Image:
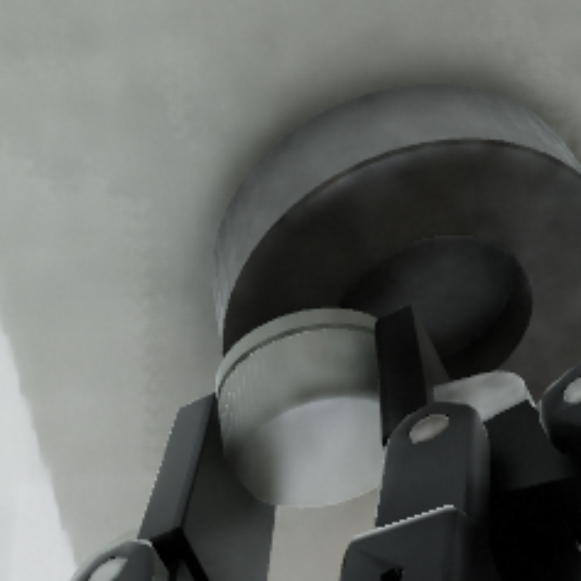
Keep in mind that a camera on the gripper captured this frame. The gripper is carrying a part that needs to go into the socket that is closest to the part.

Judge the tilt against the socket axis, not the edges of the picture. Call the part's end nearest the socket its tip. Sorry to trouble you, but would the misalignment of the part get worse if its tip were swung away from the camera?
No
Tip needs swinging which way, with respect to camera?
Away from the camera.
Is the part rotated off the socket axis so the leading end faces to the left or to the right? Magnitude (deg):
4° right
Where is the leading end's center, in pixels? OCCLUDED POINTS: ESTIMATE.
(311, 372)
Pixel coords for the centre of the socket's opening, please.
(434, 321)
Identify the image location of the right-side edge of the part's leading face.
(403, 345)
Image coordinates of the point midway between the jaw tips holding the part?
(324, 406)
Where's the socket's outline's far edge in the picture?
(454, 393)
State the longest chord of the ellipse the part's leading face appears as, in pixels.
192
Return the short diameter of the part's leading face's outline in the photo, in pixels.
119
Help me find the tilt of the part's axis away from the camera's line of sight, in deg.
53
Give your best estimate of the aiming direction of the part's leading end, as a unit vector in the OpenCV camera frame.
[-0.21, -0.58, 0.79]
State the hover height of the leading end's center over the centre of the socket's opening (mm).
5.6
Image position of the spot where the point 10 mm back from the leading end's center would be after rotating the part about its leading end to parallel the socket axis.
(322, 418)
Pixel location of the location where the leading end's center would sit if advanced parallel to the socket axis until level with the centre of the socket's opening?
(305, 348)
